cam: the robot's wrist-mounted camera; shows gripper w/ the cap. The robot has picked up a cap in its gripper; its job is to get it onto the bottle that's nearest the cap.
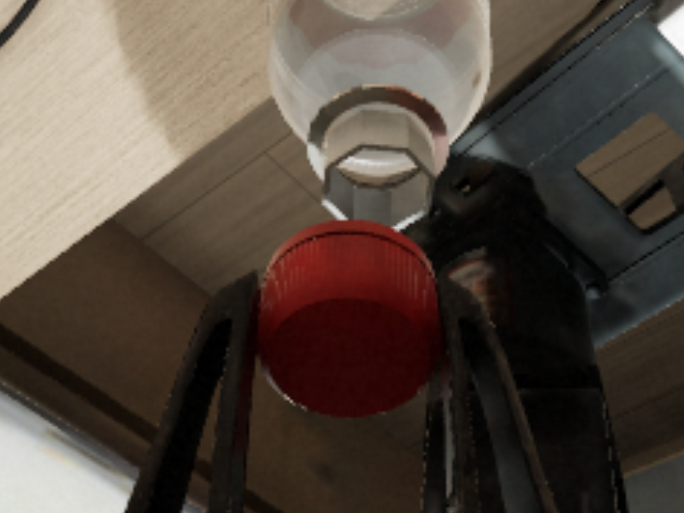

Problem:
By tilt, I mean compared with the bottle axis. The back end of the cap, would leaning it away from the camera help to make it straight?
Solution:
Yes
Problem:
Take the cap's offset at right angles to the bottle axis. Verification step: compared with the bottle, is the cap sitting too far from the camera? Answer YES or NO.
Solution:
NO
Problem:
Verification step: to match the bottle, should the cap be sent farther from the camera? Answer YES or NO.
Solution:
YES
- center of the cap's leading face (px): [350, 289]
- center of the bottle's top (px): [377, 189]
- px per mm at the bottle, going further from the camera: 3.6
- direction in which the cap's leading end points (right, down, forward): [0.01, -0.45, 0.89]
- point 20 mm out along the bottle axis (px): [377, 253]
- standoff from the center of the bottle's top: 33.6 mm
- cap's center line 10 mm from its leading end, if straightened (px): [348, 332]
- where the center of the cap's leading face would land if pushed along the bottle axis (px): [355, 174]
